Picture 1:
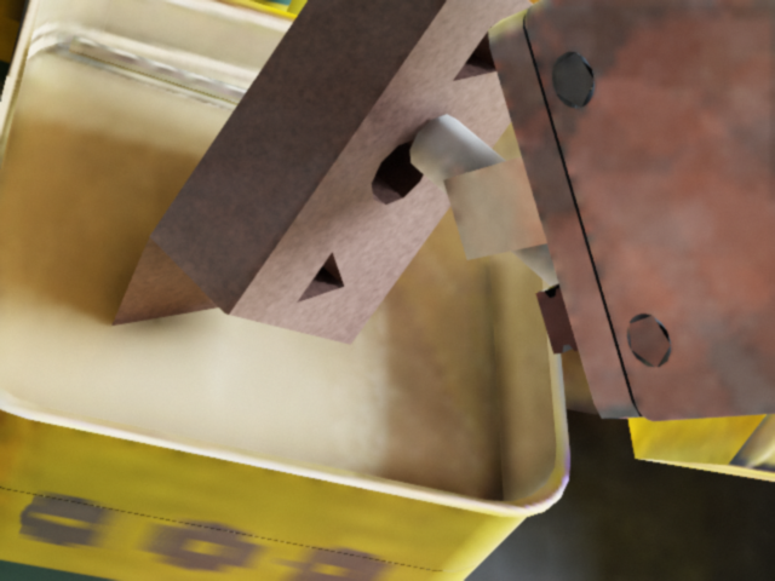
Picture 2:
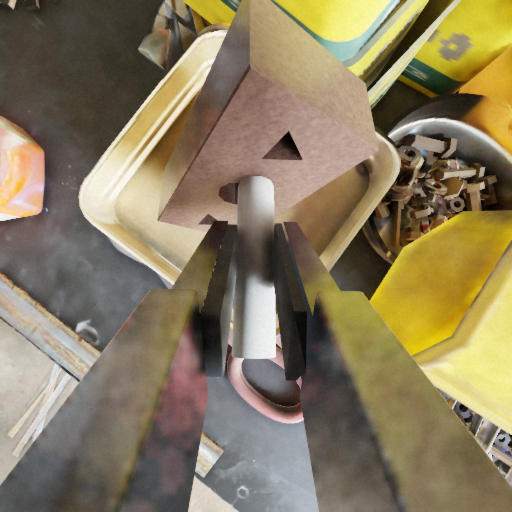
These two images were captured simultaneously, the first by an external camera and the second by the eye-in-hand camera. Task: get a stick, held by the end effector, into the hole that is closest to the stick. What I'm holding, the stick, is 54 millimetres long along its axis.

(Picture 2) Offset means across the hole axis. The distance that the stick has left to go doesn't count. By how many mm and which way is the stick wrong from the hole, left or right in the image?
6.1 mm right
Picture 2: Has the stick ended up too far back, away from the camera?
No
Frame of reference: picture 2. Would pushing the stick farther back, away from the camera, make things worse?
No
